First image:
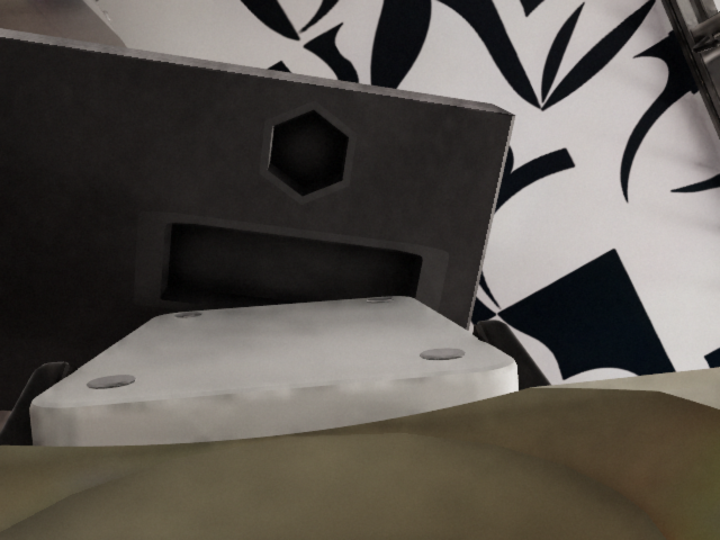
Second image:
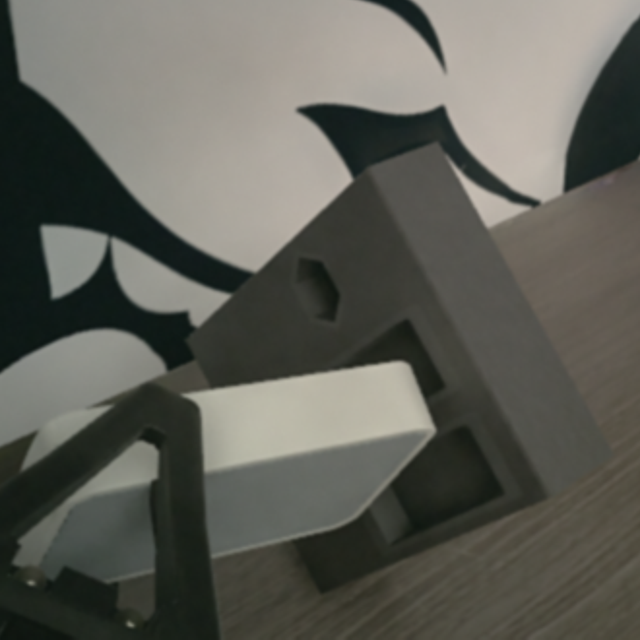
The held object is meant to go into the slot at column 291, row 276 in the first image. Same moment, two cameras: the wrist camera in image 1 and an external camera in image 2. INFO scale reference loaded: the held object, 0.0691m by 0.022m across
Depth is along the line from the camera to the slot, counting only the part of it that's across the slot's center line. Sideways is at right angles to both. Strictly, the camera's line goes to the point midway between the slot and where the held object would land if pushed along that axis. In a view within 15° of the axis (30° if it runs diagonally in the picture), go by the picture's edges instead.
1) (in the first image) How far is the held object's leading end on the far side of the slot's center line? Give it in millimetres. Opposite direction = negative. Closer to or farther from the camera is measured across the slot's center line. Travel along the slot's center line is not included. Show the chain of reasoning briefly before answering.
The first image: leading end at (288, 342), slot at (291, 276)
The second image: leading end at (383, 445), slot at (370, 388)
Let g be the gap along the axis, d the offset away from the first image's camera, and s the offset to the right in the first image
s ≈ 0.6 mm
In the first image it looks 18.0 mm out along the axis: 0.34 g + 0.94 d = 18.0
In the second image it looks 4.3 mm out along the axis: 0.85 g - 0.05 d - 0.53 s = 4.3
Solving: g = 6.4 mm, d = 16.8 mm
Final answer: 16.8
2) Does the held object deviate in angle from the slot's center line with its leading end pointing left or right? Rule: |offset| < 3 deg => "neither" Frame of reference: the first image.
neither
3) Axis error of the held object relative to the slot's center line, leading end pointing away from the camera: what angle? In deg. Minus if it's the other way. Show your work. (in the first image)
If it were straight, the held object would be seen about 25° from end-on
It's seen about 9° from end-on
Its rear end leans 25 - 9 = 16° closer to the camera, so its leading end points farther from the camera
Final answer: 16
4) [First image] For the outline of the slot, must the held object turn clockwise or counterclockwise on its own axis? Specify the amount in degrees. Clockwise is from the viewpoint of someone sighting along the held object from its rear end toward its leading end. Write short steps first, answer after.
Across its leading end, its midline runs from (173, 351) to (400, 333)
Matched to the slot, that would run from (173, 329) to (399, 355)
So it's rolled about 11° counterclockwise
Final answer: 11 deg clockwise
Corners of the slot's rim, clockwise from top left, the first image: (165, 220), (423, 253), (409, 329), (159, 299)
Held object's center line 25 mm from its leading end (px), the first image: (287, 359)
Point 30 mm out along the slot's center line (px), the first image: (288, 319)
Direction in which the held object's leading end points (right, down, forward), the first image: [-0.09, -0.06, 0.99]
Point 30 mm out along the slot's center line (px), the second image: (290, 429)
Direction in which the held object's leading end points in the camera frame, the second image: [0.78, -0.06, 0.62]
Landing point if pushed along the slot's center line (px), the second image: (399, 435)
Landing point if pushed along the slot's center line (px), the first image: (289, 332)
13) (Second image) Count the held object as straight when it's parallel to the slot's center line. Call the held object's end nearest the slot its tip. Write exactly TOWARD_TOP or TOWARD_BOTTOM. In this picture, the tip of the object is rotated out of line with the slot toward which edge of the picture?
TOWARD_BOTTOM
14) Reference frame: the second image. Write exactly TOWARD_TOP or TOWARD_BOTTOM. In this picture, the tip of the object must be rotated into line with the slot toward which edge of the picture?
TOWARD_TOP
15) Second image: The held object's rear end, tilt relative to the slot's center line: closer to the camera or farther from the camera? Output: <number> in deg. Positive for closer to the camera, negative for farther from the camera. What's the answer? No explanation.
-1
